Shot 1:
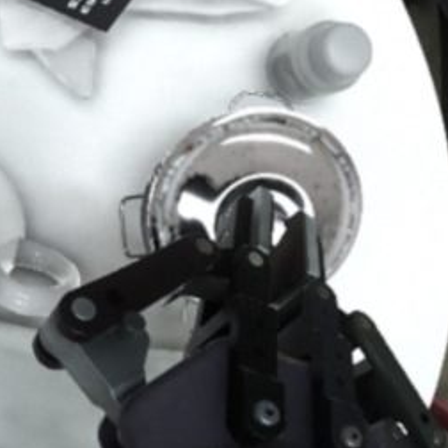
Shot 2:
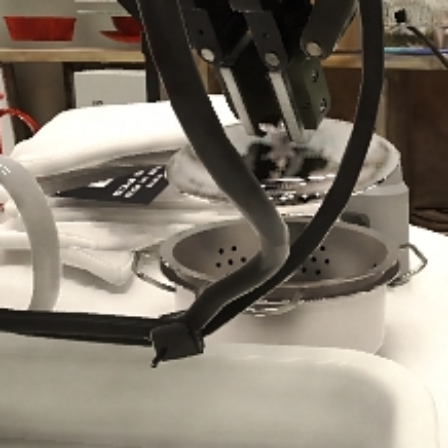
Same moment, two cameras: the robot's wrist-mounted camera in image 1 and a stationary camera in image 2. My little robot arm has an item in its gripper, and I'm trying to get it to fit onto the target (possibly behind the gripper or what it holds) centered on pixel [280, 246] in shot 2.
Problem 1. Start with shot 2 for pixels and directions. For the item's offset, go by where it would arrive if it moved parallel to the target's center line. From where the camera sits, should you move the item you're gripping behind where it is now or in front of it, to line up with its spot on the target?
In front
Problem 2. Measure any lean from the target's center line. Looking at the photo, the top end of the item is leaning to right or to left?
left
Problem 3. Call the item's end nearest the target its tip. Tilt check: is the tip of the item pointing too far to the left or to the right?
right
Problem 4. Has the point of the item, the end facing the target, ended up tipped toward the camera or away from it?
Away from it
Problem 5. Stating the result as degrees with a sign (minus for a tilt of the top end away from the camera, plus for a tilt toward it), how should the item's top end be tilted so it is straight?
-10°
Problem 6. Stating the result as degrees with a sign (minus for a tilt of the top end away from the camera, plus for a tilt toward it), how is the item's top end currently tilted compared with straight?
+10°
